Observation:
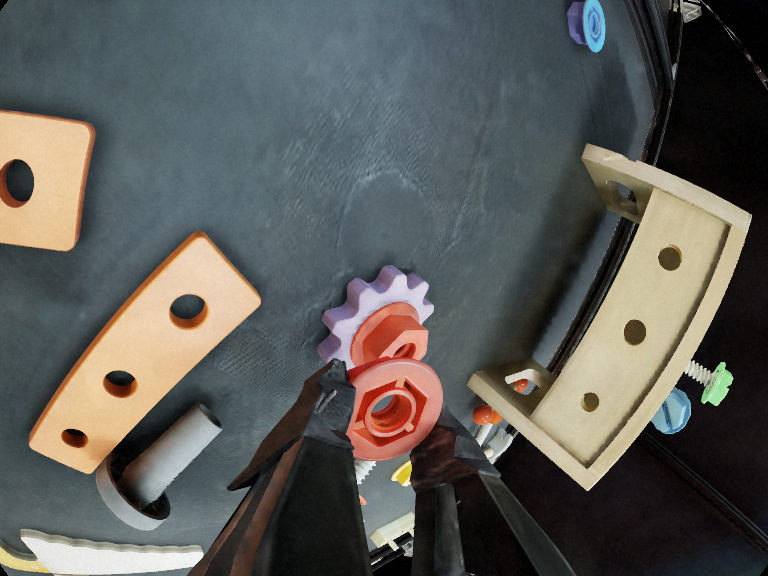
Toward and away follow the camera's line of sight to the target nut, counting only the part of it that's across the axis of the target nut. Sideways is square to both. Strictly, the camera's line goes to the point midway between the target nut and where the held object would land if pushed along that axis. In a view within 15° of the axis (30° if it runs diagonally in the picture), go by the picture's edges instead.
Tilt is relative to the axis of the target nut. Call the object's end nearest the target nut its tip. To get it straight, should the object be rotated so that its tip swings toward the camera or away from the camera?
Toward the camera
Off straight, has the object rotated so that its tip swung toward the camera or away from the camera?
Away from the camera
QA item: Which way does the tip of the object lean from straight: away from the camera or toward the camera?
The tip leans 24° away from the camera.
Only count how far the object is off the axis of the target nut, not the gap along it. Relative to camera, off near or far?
Near
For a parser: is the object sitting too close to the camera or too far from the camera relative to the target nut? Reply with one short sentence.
It is too close to the camera.
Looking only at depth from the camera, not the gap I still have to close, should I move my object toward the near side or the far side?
Toward the far side.
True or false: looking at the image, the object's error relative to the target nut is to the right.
False
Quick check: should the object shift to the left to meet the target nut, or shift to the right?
It should shift to the right.
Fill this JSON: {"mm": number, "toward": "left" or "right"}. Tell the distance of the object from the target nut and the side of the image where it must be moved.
{"mm": 16.7, "toward": "right"}
